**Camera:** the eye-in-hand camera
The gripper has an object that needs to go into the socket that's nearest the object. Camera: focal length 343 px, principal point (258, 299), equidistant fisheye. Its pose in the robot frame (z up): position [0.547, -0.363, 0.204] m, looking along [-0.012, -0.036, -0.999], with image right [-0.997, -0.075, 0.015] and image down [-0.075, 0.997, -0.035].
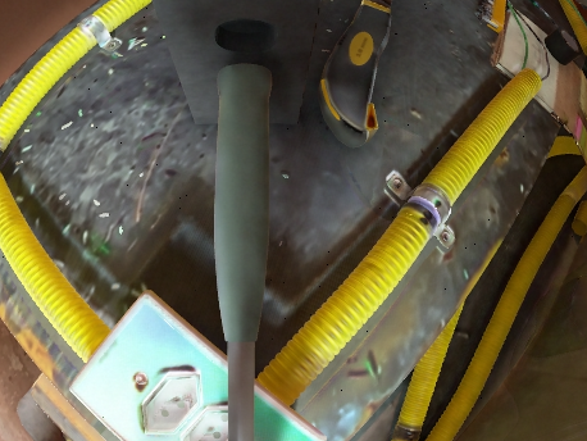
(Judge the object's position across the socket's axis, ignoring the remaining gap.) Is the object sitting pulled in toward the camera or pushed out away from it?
Pushed out away from the camera, 15.5 mm.

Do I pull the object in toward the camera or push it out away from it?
Pull it in toward the camera, 15.5 mm.

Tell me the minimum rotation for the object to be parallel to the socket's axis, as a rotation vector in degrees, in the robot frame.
[0, 0, 0]

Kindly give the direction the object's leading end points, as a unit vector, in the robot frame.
[0.06, -1.00, 0.01]

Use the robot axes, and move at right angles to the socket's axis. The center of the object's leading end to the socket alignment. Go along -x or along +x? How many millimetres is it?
0.1 mm -x

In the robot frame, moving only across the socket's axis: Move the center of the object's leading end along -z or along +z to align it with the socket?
+z

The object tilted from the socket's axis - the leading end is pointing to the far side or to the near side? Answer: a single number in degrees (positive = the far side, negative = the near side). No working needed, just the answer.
0

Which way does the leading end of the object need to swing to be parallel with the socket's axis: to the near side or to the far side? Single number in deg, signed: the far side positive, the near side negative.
0

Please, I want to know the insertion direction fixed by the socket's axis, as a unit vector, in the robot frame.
[0.06, -1.00, 0.00]

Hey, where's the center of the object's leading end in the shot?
(245, 74)

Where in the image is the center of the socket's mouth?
(245, 36)

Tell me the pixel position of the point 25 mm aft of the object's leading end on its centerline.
(243, 115)

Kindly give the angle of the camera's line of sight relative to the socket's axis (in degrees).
44

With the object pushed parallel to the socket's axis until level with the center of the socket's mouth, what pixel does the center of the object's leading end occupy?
(246, 57)
